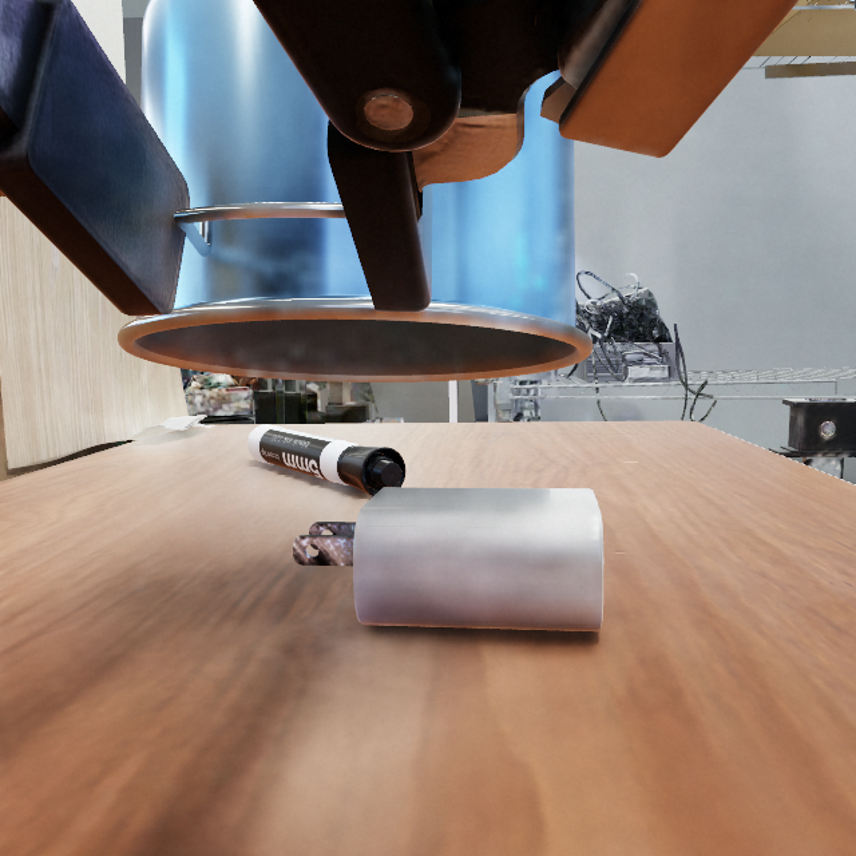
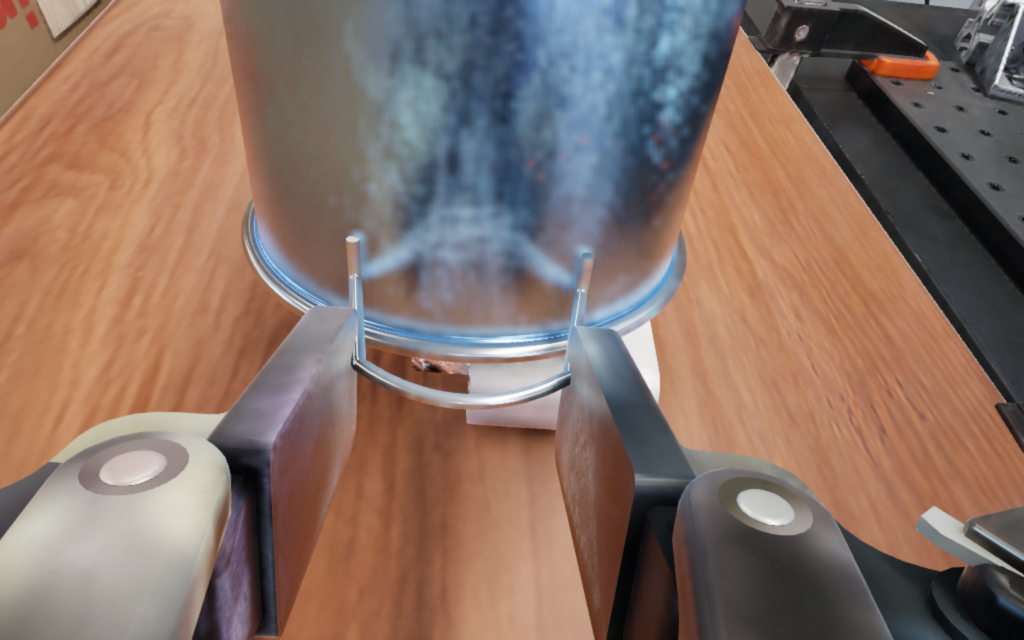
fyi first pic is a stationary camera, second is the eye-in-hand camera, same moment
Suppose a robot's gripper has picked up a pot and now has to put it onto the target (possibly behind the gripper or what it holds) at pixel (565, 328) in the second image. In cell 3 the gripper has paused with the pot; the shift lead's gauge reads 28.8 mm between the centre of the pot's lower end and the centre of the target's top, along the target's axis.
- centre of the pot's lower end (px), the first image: [360, 359]
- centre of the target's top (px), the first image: [482, 497]
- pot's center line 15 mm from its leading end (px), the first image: [361, 288]
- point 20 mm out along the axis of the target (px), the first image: [481, 401]
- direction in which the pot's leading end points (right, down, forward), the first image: [0.00, 1.00, -0.05]
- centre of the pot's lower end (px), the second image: [471, 221]
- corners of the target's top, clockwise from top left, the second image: [476, 281], [648, 295], [663, 381], [469, 366]
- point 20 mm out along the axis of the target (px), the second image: [578, 271]
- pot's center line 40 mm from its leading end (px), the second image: [484, 35]
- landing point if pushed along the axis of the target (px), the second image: [465, 309]
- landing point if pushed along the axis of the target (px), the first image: [364, 492]
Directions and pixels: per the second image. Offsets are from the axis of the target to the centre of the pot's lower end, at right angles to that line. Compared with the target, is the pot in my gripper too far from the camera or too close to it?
It's too far from the camera.
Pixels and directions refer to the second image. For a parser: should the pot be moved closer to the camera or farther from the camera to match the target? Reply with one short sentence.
It should be moved closer to the camera.
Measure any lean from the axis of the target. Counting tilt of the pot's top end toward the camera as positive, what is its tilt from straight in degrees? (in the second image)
-9°
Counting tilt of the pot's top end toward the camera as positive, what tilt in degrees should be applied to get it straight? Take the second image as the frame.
9°
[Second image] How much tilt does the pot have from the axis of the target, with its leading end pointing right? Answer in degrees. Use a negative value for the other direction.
1
